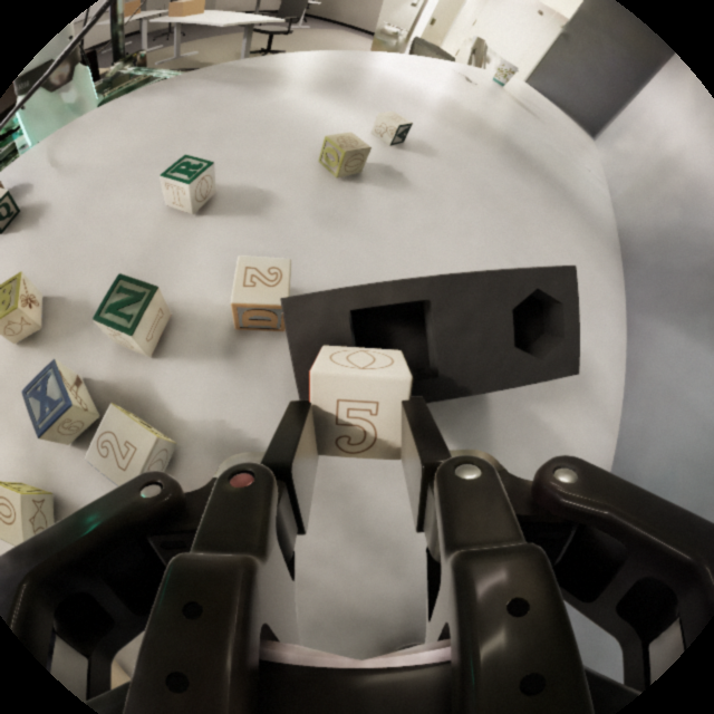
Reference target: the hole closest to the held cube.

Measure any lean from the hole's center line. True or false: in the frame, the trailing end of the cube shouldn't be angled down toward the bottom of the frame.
True
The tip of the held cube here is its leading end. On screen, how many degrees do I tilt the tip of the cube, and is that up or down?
4°, down
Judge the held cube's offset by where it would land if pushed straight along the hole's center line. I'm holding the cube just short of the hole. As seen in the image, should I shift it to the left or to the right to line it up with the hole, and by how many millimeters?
To the right, 13.9 mm
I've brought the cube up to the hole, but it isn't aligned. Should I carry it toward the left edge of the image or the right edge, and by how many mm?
The right edge, 13.9 mm
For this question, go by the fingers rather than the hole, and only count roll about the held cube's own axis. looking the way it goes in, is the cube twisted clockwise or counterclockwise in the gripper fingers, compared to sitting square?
clockwise
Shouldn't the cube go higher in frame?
Yes
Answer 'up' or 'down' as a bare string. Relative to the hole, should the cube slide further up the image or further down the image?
up
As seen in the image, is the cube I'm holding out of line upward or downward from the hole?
downward
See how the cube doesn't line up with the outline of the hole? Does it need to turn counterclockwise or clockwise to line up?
counterclockwise
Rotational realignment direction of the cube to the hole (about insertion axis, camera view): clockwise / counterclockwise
counterclockwise
